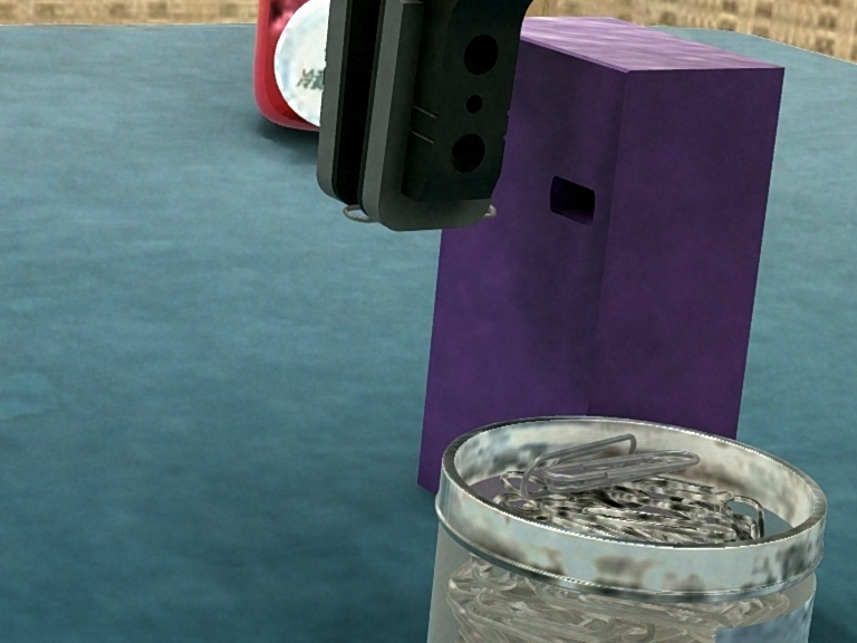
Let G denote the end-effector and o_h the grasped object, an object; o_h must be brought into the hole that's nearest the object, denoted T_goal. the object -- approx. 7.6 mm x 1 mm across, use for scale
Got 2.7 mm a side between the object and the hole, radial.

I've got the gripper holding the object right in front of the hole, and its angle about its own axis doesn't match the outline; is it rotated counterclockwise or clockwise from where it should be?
It's rotated 8° clockwise from where it should be.
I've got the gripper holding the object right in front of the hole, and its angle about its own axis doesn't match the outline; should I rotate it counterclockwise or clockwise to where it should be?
Rotate it 8° counterclockwise.
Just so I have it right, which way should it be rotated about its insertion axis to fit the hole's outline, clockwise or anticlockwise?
Anticlockwise
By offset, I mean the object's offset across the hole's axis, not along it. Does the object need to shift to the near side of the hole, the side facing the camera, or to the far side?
near
